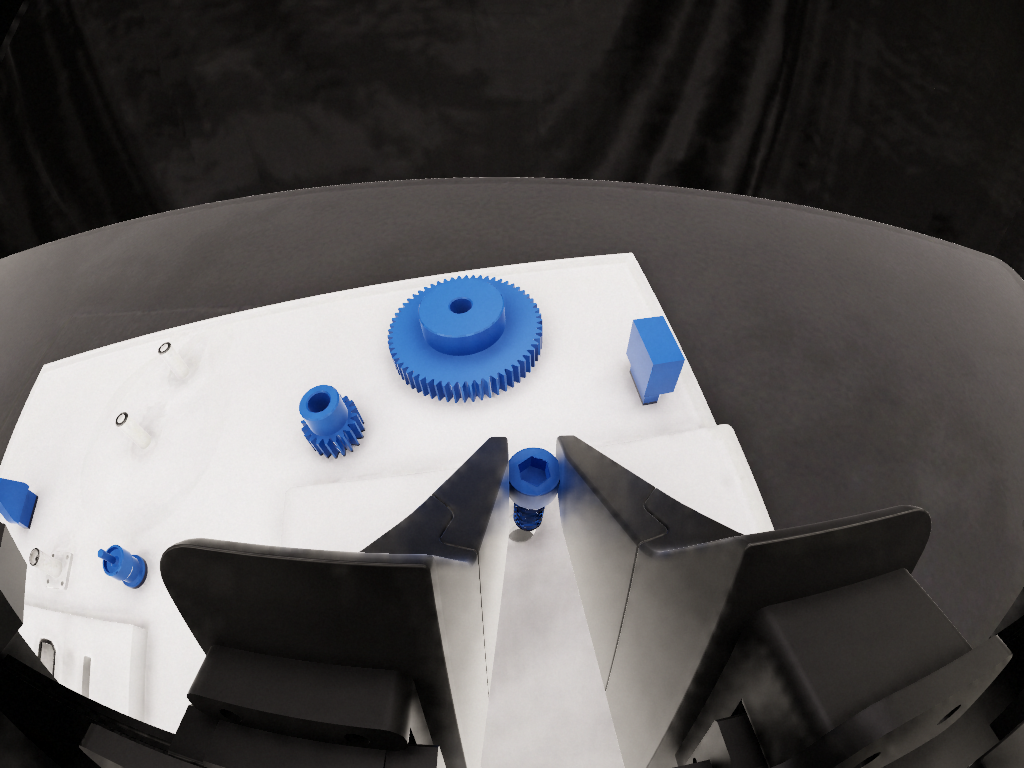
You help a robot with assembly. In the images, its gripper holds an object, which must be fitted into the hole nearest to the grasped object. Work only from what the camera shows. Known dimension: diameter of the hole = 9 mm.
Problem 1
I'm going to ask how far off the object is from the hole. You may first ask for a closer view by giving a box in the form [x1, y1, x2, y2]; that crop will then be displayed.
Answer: [470, 450, 590, 570]
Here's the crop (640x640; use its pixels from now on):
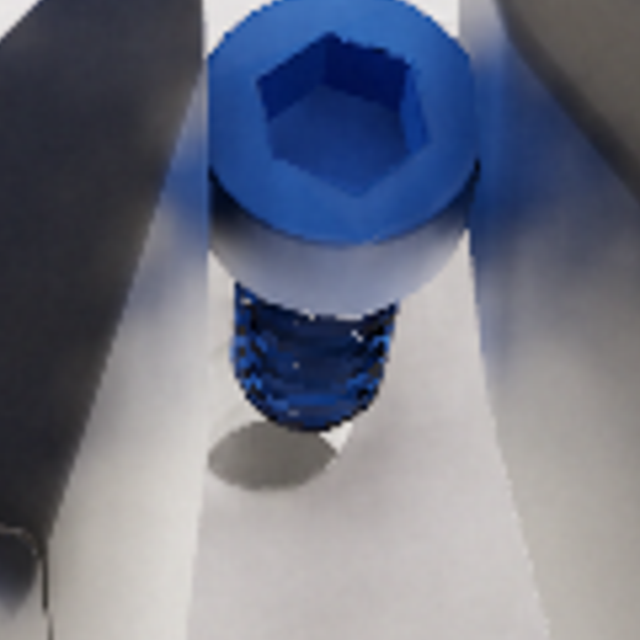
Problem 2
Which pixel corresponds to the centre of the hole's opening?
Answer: (266, 410)
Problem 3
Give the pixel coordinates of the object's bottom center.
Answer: (308, 361)
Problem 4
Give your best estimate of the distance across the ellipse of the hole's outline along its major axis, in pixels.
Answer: 168 px
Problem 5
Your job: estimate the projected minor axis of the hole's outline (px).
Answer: 155 px
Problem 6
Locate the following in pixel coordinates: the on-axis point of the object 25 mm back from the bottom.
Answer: (337, 140)
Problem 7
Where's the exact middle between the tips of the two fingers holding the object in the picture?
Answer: (310, 39)
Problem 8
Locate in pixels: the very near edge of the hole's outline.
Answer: (270, 489)
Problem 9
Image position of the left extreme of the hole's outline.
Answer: (181, 416)
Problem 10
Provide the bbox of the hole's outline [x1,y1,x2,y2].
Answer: [183, 333, 349, 489]
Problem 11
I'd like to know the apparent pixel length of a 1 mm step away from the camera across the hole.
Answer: 17.2
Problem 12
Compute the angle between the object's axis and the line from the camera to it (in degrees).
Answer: 22°
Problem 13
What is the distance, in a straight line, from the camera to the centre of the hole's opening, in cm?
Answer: 13.7 cm
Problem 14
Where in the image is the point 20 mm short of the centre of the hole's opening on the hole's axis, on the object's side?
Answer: (252, 262)
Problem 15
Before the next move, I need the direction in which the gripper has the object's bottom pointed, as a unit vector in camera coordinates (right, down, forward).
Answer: [-0.02, 0.62, 0.78]
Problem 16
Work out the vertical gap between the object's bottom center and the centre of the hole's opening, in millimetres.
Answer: 7.3 mm
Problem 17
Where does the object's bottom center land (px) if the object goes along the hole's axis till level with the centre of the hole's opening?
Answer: (310, 409)
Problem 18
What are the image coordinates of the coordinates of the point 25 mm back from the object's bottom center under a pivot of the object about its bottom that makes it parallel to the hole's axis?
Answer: (298, 145)
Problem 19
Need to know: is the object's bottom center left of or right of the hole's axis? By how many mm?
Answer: Right, 2.4 mm
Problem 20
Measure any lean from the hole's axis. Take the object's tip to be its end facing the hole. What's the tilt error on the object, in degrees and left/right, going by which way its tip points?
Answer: 4° left
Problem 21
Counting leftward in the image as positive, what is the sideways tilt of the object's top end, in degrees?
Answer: -4°
